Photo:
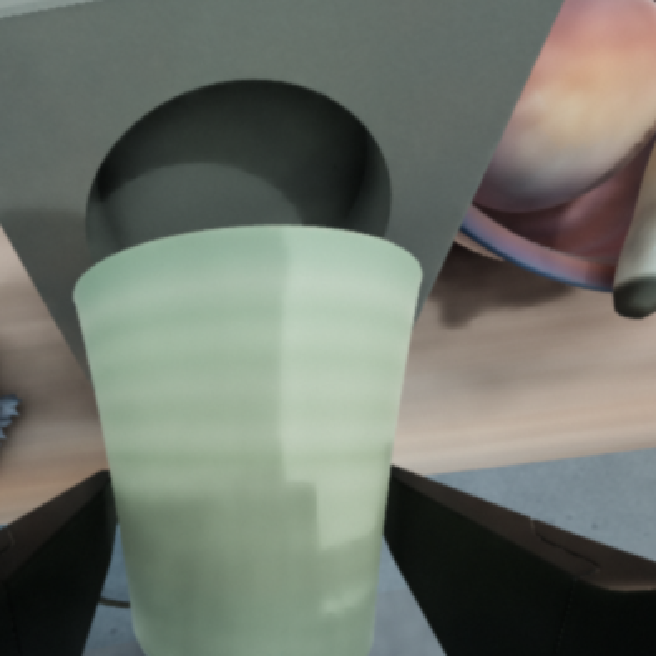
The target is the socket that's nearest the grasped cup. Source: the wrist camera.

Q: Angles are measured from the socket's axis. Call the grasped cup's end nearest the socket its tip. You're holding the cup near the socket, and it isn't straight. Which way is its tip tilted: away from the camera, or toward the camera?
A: toward

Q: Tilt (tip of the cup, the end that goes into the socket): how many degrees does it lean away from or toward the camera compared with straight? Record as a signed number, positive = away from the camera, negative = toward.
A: -27°

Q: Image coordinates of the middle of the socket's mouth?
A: (233, 246)

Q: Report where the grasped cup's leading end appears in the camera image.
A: (238, 300)

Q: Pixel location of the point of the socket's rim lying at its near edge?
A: (218, 82)

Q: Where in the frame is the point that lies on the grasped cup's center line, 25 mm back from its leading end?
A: (241, 401)

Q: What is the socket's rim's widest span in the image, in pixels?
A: 309

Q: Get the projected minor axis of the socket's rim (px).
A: 254

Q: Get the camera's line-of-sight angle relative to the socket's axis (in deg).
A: 39

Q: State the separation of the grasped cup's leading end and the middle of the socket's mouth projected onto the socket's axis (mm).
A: 21

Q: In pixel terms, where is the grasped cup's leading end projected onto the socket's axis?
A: (238, 302)

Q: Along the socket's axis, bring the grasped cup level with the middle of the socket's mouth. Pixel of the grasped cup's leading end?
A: (233, 244)
